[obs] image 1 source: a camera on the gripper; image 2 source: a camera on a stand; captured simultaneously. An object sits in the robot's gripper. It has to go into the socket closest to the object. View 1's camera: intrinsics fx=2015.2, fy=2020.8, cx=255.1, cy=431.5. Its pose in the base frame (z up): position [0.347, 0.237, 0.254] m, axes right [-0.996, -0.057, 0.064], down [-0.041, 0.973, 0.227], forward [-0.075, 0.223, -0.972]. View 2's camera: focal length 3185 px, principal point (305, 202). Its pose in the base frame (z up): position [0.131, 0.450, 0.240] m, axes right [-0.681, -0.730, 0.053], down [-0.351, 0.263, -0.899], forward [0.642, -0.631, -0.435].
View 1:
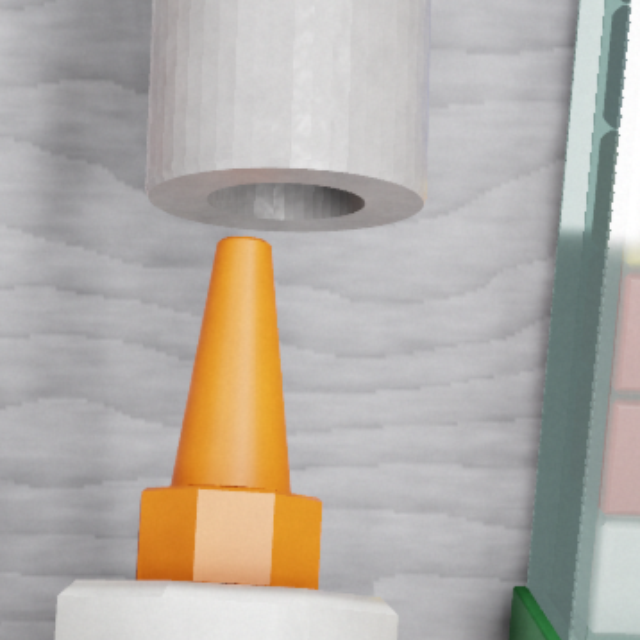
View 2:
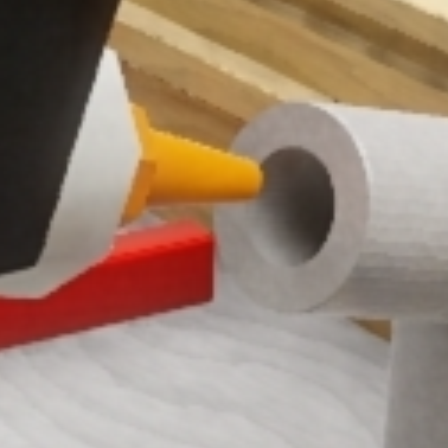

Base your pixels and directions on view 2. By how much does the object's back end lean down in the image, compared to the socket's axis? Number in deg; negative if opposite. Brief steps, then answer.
Leading end at (248, 181)
20 mm back along its center line: (100, 164)
If it were straight, that would be at (102, 168)
The difference has a component of 3.4 px up in the image
At about 10.68 px/mm, that's 3.4 / 10.68 = 0.3 mm
Its back end leans asin(0.3 / 20) = 1° that way, so its leading end points down in the image
So: -1
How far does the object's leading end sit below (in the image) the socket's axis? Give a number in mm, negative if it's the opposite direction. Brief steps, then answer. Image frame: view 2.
Leading end at (248, 181), socket at (289, 207)
Gap along the axis ≈ 3.4 mm
Pushed straight in, it lands at (272, 183)
Its miss has a component of 22.2 px up in the image
Scale that way ≈ 10.12 px/mm
Offset = 22.2 / 10.12 = 2.2 mm
So: -2.2
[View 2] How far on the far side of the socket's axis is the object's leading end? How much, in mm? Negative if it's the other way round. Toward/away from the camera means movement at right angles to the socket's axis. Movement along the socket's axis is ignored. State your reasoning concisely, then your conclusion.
View 2: leading end at (248, 181), socket at (289, 207)
View 1: leading end at (244, 241), socket at (285, 202)
Let g be the gap along the axis, d the offset away from view 2's camera, and s the offset downward in view 2
s ≈ -2.2 mm
In view 2 it looks 4.2 mm out along the axis: 0.68 g + 0.74 d = 4.2
In view 1 it looks 3.0 mm out along the axis: 0.97 g + 0.05 d + 0.23 s = 3.0
Solving: g = 3.5 mm, d = 2.5 mm
So: 2.5
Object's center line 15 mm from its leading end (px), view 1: (233, 441)
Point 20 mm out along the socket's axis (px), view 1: (277, 466)
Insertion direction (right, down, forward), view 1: [0.03, -0.99, 0.12]
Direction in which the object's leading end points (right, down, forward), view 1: [0.05, -0.99, 0.13]
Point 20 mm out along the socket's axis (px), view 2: (146, 195)
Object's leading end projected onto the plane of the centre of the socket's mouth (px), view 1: (245, 195)
